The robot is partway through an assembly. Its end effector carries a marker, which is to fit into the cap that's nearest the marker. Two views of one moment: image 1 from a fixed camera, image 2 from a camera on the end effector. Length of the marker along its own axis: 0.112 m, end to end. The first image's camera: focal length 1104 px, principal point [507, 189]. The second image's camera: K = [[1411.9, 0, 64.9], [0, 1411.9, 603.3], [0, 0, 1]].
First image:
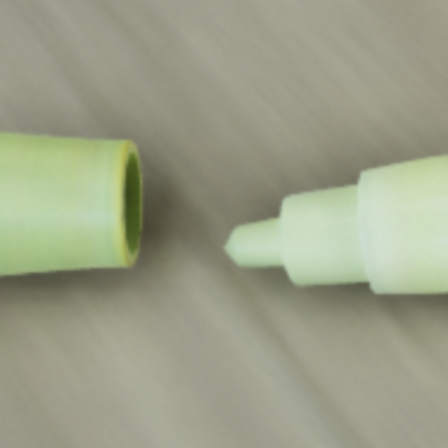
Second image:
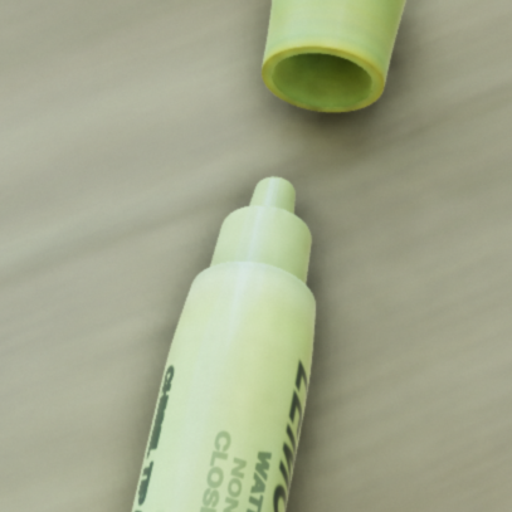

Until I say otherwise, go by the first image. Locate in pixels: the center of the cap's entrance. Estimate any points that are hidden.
[132, 203]
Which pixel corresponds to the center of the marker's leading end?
[223, 248]
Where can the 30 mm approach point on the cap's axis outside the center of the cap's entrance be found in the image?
[375, 202]
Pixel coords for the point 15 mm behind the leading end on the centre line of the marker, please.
[338, 235]
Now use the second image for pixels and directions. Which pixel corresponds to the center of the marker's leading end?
[278, 177]
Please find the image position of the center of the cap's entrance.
[322, 81]
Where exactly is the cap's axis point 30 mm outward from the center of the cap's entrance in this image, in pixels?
[278, 302]
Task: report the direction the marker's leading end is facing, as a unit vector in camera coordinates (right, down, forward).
[0.22, -0.91, 0.36]
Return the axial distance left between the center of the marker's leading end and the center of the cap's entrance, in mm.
10.7
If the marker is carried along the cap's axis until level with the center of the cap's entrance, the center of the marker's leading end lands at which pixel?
[293, 102]
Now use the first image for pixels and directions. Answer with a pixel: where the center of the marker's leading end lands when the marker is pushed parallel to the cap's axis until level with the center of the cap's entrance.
[137, 249]
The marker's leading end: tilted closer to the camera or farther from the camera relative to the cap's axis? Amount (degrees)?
12° farther
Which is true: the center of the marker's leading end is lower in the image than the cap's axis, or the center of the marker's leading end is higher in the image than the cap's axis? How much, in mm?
5.8 mm lower
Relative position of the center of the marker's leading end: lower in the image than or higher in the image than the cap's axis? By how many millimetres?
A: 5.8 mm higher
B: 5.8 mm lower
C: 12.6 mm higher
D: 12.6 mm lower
B
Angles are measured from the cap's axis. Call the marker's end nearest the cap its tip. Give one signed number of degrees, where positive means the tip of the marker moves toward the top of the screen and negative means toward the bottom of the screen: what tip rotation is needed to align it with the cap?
6
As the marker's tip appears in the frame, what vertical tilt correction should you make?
Tip tilted up
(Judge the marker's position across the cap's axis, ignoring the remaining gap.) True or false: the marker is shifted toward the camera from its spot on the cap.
False
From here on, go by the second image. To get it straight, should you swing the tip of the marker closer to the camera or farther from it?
closer
